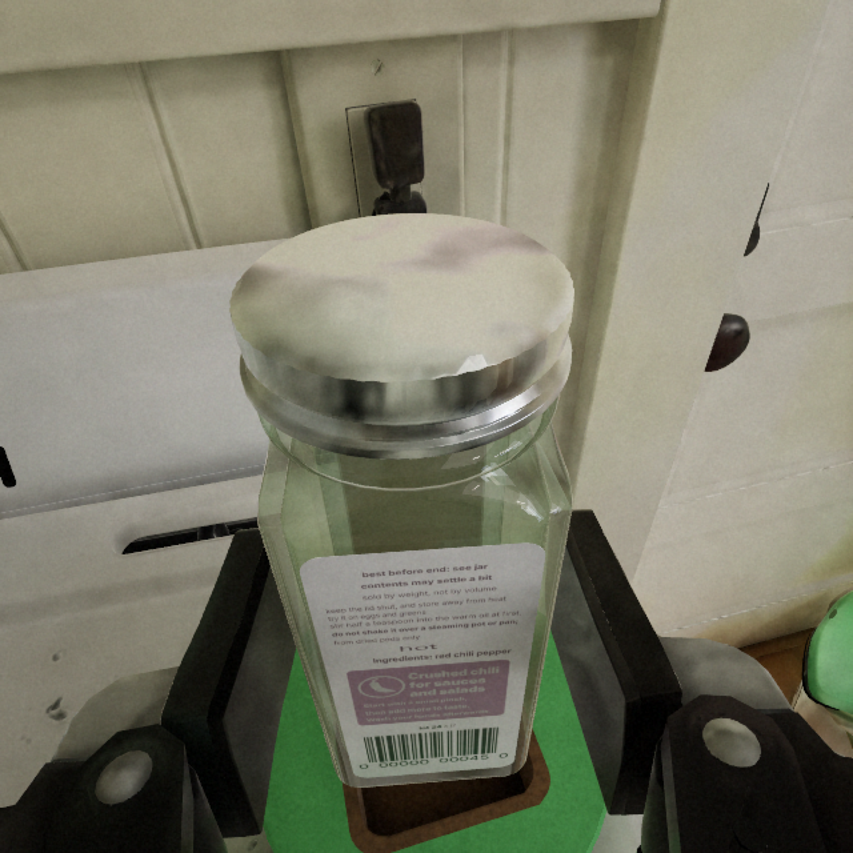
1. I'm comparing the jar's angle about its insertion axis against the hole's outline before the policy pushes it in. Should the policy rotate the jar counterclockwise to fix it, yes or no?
Yes.
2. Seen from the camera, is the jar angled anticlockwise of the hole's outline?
No
